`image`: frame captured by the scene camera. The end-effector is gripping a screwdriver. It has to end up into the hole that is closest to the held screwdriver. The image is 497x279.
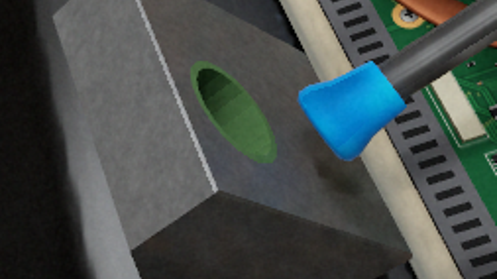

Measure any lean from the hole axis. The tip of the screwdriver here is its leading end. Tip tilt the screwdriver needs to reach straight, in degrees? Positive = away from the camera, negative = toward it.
+14°

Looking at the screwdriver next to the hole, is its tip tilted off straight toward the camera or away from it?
Its tip is tilted off toward the camera.

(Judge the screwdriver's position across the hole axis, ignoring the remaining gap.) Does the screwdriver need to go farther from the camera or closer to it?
Closer to the camera, by 4.4 mm.

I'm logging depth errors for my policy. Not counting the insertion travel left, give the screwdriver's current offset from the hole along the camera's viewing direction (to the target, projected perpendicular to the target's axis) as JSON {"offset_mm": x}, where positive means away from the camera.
{"offset_mm": 4.4}

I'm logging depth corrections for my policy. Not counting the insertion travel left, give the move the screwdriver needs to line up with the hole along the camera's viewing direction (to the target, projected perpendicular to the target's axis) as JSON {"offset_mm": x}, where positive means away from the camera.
{"offset_mm": -4.4}

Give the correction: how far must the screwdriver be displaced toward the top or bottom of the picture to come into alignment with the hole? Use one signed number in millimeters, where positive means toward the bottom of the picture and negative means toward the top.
-10.9 mm

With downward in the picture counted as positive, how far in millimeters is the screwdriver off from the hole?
+10.9 mm
